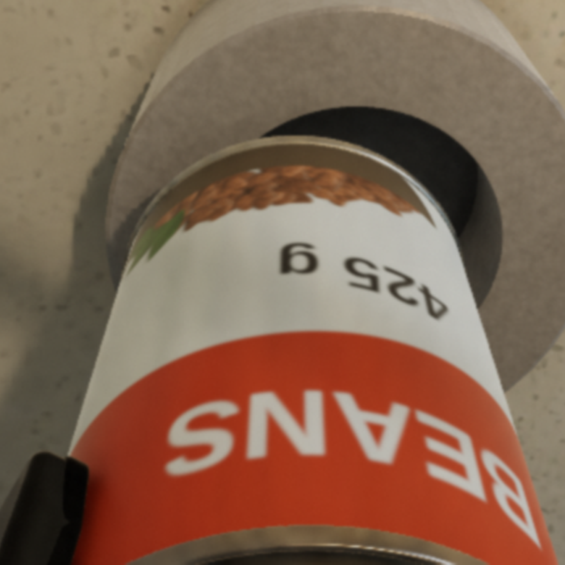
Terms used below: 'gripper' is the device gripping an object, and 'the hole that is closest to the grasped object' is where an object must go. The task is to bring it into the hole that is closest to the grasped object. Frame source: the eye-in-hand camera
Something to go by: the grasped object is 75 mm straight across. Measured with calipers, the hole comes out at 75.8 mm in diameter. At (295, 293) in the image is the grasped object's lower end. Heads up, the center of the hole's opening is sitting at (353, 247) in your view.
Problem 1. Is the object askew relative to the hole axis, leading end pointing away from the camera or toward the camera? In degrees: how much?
1° toward

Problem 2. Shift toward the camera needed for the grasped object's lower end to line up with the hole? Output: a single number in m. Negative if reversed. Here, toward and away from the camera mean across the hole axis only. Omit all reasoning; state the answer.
-0.0072

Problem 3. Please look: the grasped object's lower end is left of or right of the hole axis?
left

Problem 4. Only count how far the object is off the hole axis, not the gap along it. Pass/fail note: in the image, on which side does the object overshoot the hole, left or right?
Left
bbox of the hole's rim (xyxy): [203, 106, 501, 372]
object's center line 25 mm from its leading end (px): (295, 359)
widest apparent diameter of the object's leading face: 342 px
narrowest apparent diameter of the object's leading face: 295 px
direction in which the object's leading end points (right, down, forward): [-0.05, -0.41, 0.91]
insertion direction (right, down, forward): [-0.05, -0.40, 0.91]
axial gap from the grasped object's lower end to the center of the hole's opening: 0.0334 m
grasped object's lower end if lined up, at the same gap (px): (361, 317)
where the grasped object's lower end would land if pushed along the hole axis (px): (295, 225)
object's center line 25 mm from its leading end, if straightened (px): (294, 358)
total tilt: 1°
